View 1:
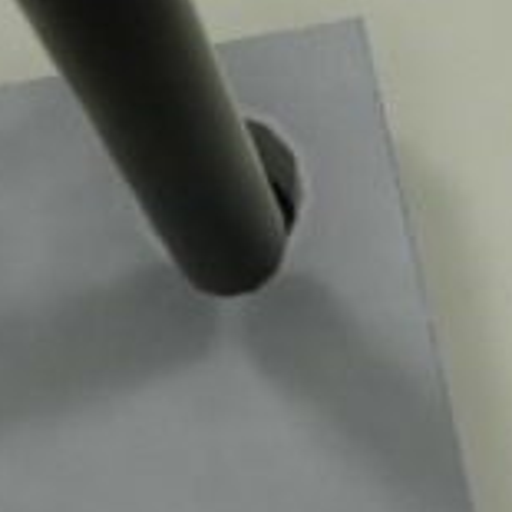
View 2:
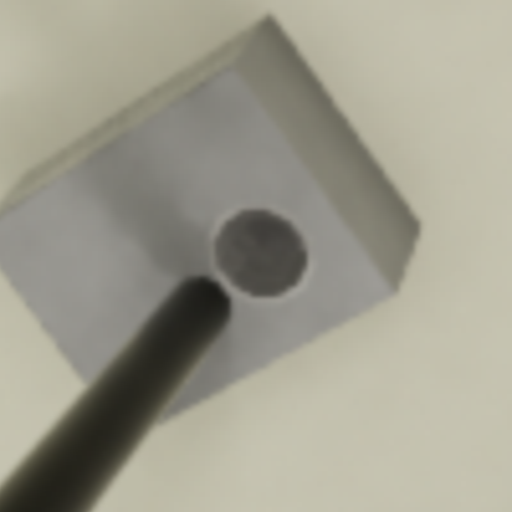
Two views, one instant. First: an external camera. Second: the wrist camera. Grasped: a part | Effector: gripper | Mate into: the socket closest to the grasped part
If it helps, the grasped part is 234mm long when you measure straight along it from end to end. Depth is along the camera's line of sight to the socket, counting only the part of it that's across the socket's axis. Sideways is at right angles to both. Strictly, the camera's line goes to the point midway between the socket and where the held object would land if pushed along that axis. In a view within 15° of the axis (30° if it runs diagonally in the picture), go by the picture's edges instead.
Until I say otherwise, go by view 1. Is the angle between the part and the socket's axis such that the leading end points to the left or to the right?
Right

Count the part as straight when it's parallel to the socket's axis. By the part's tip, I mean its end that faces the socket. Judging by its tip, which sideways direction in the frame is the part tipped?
Right

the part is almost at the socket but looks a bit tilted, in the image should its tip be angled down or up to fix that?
its tip should be angled up.

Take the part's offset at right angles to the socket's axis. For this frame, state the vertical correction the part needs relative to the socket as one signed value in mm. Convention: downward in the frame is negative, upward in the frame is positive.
+7 mm

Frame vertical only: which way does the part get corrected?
Toward the top

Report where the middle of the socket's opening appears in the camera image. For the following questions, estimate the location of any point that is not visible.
(222, 190)

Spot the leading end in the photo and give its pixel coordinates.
(229, 241)

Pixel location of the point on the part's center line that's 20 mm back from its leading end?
(180, 144)

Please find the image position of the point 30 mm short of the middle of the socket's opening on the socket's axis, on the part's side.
(210, 79)

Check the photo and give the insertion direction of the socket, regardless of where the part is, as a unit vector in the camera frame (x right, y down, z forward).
[-0.01, 0.26, 0.97]

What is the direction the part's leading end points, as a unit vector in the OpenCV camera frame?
[0.13, 0.35, 0.93]

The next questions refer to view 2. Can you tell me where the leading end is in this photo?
(200, 308)

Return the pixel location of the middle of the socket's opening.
(260, 253)

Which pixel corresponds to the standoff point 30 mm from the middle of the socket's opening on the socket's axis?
(208, 349)

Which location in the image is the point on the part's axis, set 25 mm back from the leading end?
(156, 362)

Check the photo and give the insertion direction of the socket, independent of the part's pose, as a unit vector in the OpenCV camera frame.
[0.30, -0.33, 0.89]

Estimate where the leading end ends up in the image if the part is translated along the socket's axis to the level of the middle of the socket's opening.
(220, 274)

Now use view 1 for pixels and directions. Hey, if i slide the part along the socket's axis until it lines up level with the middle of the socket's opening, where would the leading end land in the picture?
(232, 271)
